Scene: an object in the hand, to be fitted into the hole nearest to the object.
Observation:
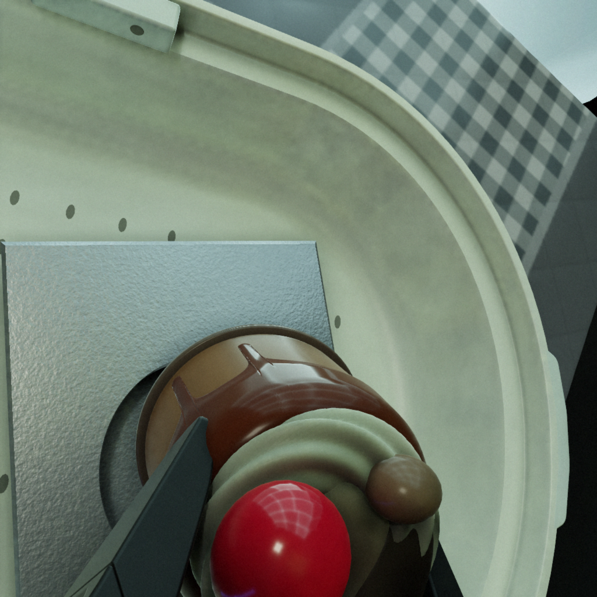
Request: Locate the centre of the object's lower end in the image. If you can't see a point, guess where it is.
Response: (254, 435)

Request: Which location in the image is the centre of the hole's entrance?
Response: (217, 463)

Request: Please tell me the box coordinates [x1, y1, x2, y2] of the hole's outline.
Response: [99, 353, 317, 587]

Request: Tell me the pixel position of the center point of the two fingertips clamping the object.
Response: (304, 474)

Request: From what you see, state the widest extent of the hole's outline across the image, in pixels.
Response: 236

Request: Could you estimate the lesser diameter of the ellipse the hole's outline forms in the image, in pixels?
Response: 217

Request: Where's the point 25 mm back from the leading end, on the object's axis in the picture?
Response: (280, 474)

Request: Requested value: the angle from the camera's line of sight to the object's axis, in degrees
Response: 25

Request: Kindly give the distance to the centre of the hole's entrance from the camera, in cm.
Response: 17.1 cm

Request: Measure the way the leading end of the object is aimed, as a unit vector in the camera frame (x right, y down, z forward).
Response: [-0.31, -0.13, 0.94]

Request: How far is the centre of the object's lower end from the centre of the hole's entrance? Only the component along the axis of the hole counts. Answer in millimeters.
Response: 14.1 mm

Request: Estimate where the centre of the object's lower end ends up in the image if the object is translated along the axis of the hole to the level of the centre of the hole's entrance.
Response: (238, 438)

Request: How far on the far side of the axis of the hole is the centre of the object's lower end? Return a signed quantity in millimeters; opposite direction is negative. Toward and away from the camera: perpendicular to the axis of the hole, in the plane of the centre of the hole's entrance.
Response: 6.7

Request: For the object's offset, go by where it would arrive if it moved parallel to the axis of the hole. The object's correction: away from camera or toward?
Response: Toward the camera.

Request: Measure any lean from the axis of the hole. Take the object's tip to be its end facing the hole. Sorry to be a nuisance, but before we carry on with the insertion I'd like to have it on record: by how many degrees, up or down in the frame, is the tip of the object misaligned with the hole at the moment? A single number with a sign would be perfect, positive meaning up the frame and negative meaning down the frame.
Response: +22°

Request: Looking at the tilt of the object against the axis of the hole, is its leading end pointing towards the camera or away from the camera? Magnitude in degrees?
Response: 7 degrees away

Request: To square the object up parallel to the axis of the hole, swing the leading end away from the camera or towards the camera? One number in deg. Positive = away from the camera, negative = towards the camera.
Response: -7
